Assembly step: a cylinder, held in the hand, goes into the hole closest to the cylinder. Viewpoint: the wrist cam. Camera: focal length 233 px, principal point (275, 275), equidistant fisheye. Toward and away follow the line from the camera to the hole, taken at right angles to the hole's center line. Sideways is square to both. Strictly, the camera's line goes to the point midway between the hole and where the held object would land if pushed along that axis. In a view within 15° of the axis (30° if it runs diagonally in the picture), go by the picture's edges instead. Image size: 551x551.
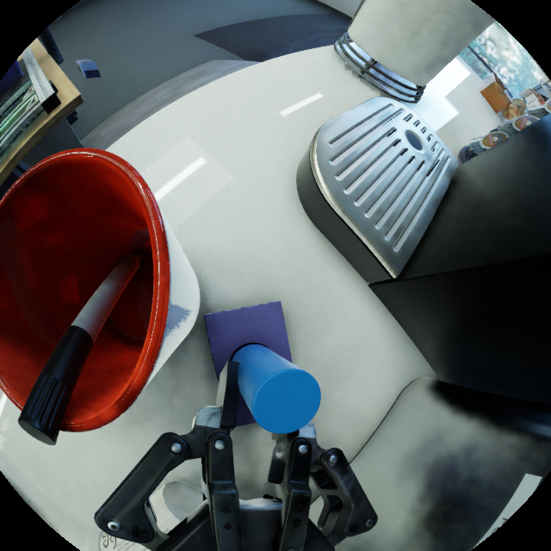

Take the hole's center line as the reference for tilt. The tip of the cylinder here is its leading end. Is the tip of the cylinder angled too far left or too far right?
Too far left

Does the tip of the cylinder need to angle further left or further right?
Further right

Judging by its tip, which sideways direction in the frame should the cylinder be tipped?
Right

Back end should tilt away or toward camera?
toward

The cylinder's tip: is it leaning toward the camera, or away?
toward

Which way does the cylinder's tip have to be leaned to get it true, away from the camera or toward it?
Away
